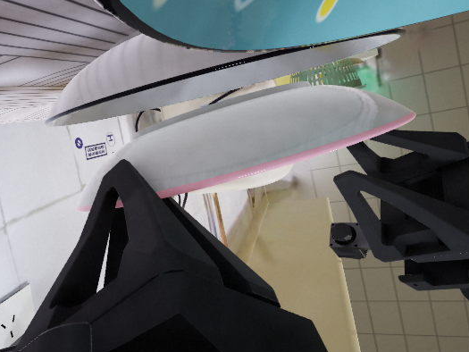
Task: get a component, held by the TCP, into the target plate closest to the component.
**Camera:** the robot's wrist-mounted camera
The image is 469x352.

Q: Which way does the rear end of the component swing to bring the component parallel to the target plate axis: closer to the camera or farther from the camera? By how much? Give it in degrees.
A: 6 deg farther

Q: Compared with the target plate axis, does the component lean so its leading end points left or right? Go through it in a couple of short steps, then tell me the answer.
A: Leading end at (215, 112)
30 mm back along its center line: (229, 158)
If it were straight, that would be at (226, 158)
The difference has a component of 3.2 px right
At about 1.58 px/mm, that's 3.2 / 1.58 = 2.0 mm
Its rear end leans asin(2.0 / 30) = 4° that way, so its leading end points left
So: Left
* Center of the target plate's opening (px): (211, 88)
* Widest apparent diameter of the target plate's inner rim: 359 px
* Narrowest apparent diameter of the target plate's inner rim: 23 px
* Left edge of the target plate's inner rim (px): (67, 123)
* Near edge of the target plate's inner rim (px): (209, 72)
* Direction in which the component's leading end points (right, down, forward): [-0.28, -0.96, 0.04]
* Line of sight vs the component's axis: 85 deg
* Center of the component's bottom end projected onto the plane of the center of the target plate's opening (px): (210, 89)
